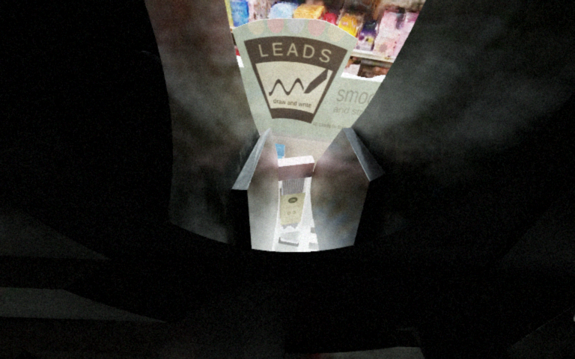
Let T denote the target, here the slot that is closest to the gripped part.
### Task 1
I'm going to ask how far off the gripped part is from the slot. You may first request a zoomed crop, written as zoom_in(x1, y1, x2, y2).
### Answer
zoom_in(260, 160, 360, 260)
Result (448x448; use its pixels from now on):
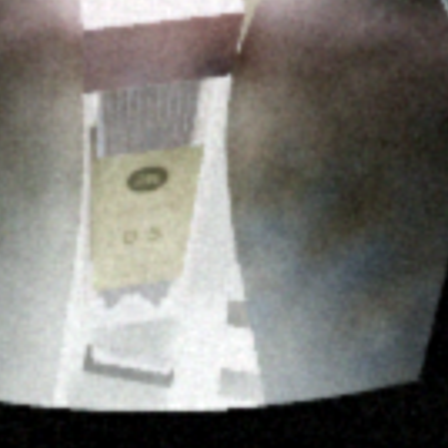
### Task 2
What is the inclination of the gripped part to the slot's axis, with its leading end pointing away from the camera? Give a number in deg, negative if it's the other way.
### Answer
-3
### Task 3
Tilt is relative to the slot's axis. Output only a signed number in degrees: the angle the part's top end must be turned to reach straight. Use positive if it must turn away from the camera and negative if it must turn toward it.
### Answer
-3
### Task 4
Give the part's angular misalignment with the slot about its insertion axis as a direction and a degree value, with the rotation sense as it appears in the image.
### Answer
anticlockwise 20 deg
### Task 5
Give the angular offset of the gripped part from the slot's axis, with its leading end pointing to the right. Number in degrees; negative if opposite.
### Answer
-1
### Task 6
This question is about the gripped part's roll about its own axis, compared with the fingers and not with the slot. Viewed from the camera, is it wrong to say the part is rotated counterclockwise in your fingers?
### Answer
No
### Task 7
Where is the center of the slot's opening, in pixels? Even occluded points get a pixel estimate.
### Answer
(129, 365)
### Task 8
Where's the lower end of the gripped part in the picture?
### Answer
(130, 309)
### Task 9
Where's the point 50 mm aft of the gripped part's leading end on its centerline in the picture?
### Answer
(145, 134)
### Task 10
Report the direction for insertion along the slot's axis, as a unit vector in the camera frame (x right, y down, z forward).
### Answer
[-0.02, 0.58, 0.81]
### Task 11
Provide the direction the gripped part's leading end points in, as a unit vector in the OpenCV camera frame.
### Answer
[-0.03, 0.63, 0.78]
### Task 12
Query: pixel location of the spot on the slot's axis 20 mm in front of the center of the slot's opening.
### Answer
(131, 327)
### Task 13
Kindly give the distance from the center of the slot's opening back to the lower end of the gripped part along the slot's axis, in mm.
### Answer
27.6 mm
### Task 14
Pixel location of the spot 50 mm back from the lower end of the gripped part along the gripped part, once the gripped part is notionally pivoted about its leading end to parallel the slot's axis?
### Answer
(140, 152)
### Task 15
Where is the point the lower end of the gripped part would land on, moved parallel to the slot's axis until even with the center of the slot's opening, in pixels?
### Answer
(127, 364)
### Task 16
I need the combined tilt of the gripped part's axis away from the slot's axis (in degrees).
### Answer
3 degrees
